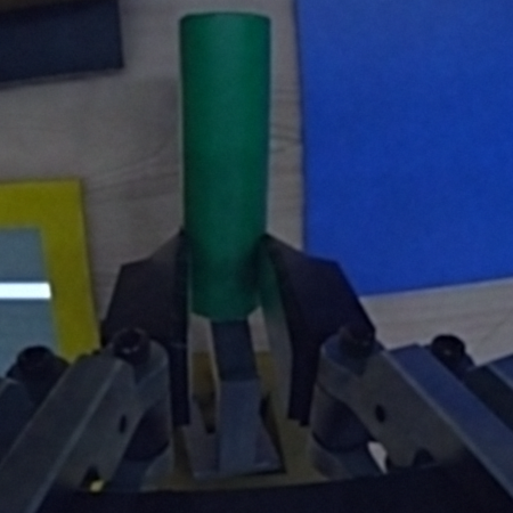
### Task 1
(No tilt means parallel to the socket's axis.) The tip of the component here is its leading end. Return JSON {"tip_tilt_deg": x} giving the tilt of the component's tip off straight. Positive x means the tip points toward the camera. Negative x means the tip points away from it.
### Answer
{"tip_tilt_deg": -2}
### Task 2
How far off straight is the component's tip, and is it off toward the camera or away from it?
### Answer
2°, away from the camera
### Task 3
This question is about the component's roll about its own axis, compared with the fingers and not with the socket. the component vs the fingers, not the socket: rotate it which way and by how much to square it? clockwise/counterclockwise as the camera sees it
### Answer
clockwise, 10°
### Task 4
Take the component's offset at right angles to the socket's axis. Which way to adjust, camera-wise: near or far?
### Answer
Far.
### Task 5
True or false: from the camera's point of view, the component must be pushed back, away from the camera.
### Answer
True
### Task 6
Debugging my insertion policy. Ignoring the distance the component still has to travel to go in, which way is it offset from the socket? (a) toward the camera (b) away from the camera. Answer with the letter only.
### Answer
a
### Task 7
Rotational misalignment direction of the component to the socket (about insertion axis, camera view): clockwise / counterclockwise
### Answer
counterclockwise
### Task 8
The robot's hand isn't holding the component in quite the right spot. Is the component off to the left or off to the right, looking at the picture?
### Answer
It's off to the left.
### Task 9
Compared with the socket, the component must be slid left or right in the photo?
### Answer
Right
